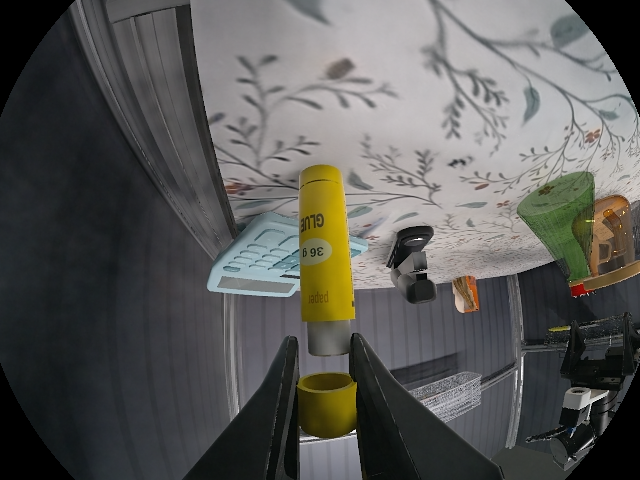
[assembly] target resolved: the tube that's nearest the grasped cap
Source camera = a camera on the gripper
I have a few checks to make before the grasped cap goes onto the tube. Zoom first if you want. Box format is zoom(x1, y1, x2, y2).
zoom(240, 310, 380, 450)
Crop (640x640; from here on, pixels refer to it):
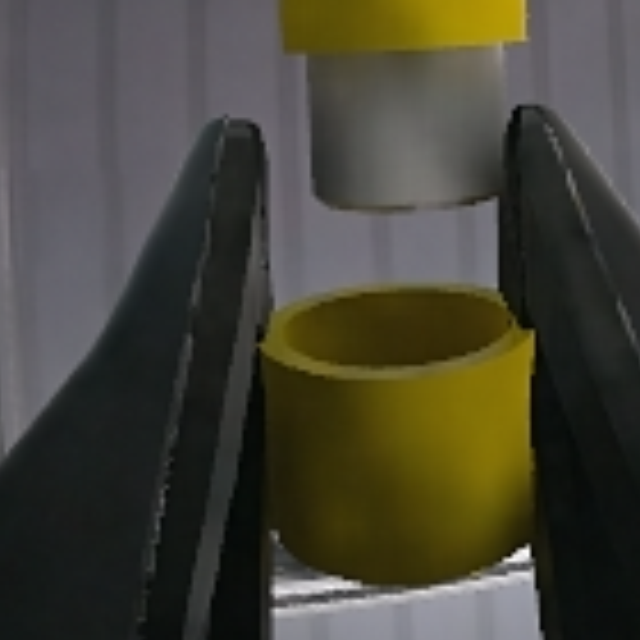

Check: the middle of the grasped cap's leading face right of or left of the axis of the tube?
left

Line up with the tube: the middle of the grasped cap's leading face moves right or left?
right

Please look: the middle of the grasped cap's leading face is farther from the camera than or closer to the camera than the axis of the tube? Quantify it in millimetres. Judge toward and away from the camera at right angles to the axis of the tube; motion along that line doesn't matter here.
Can't tell exactly from this view: probably between 17 mm closer and 4 mm closer. A closer look or another angle would help.

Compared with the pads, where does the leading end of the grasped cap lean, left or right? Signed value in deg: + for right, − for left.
-1

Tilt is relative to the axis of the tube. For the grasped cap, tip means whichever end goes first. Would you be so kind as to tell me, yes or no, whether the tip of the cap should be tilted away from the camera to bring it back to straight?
Yes

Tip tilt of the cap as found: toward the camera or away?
As found, the tip is tilted 5° toward the camera.

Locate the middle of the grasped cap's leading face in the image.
(396, 325)

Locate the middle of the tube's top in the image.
(412, 198)

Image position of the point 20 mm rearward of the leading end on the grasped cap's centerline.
(408, 503)

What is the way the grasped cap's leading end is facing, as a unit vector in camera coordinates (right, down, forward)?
[-0.06, -0.97, 0.23]

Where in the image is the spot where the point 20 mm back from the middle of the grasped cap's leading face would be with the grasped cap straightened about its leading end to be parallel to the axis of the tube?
(406, 512)

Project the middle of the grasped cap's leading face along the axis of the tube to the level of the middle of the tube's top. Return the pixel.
(390, 213)
